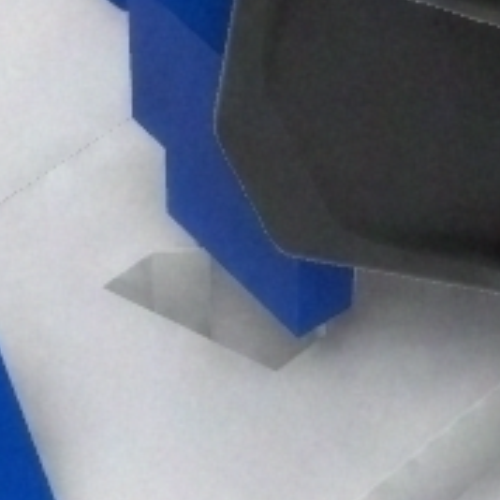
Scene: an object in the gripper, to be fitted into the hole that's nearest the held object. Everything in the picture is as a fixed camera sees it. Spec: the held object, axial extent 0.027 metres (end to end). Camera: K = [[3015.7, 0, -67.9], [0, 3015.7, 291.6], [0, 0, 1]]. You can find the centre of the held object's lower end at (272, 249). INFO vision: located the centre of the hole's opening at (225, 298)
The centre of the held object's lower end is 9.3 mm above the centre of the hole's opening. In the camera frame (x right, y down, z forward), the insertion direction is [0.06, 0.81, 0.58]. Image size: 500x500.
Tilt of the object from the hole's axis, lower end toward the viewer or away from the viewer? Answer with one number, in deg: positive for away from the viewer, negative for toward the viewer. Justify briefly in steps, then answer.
If it were straight, the object would be seen about 55° from end-on
It's seen about 41° from end-on
Its upper end leans 55 - 41 = 14° toward the viewer, so its lower end points away from the viewer
Final answer: 14

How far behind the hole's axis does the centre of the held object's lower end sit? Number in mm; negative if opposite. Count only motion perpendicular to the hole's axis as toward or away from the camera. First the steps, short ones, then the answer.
Lower end at (272, 249), hole at (225, 298)
Gap along the axis ≈ 9.3 mm
Pushed straight in, it lands at (271, 341)
Its miss has a component of 43.1 px toward the viewer
Scale that way ≈ 7.13 px/mm
Offset = 43.1 / 7.13 = 6.0 mm
Final answer: -6.0

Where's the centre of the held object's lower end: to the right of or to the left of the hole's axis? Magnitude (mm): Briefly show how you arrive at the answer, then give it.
Lower end at (272, 249), hole at (225, 298)
Gap along the axis ≈ 9.3 mm
Pushed straight in, it lands at (271, 341)
Its miss has a component of 45.8 px to the right
Scale that way ≈ 12.09 px/mm
Offset = 45.8 / 12.09 = 3.8 mm
Final answer: 3.8 mm right
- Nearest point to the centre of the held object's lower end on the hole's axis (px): (225, 207)
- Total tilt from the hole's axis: 14°
